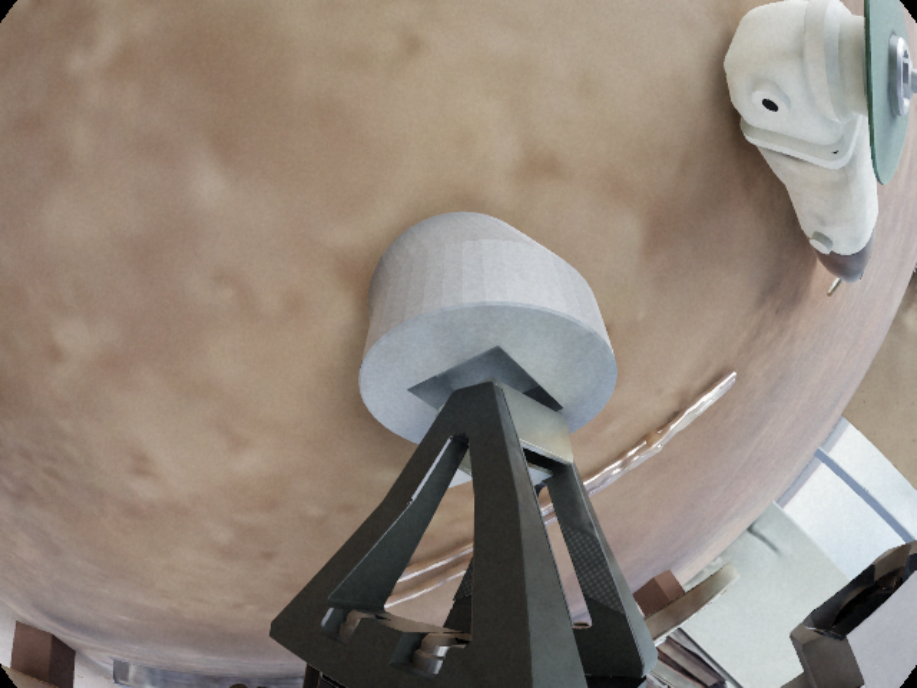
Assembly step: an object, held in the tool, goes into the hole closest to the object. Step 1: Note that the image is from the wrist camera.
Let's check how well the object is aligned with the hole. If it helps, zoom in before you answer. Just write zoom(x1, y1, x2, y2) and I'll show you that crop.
zoom(370, 210, 690, 530)
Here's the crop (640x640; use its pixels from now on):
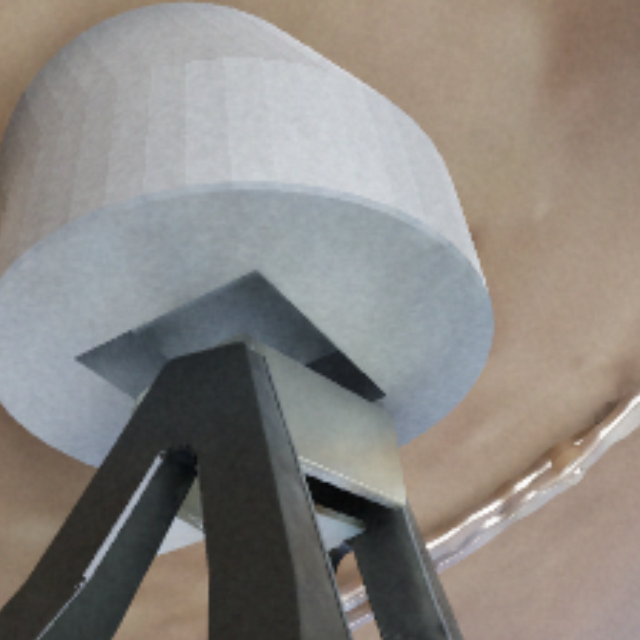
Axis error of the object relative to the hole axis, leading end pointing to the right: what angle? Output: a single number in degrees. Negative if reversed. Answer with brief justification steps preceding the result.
Leading end at (263, 401)
10 mm back along its center line: (267, 459)
If it were straight, that would be at (267, 458)
The difference has a component of 0.3 px to the left
At about 6.81 px/mm, that's 0.3 / 6.81 = 0.0 mm
Its rear end leans asin(0.0 / 10) = 0° that way
Final answer: 0
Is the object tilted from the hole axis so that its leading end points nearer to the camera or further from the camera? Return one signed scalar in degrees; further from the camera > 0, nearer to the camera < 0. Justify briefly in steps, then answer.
Leading end at (263, 401)
10 mm back along its center line: (267, 459)
If it were straight, that would be at (267, 458)
The difference has a component of 0.5 px further from the camera
At about 3.12 px/mm, that's 0.5 / 3.12 = 0.2 mm
Its rear end leans asin(0.2 / 10) = 1° that way, so its leading end points nearer to the camera
Final answer: -1
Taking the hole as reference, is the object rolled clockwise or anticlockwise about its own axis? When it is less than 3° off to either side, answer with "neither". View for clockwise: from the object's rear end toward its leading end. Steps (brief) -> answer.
Across its leading end, its midline runs from (210, 429) to (323, 368)
Matched to the hole, that would run from (200, 424) to (332, 374)
So it's rolled about 11° anticlockwise
Final answer: anticlockwise
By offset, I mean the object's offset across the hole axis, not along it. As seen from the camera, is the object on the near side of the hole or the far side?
far
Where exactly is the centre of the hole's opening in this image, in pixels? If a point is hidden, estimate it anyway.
(237, 379)
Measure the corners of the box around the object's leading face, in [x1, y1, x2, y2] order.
[133, 324, 387, 458]
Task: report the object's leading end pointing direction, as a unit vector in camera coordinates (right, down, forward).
[0.02, -0.76, 0.65]
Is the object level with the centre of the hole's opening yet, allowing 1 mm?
yes
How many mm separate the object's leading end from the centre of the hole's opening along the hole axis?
0.7 mm
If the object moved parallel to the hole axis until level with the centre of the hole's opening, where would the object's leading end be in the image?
(263, 397)
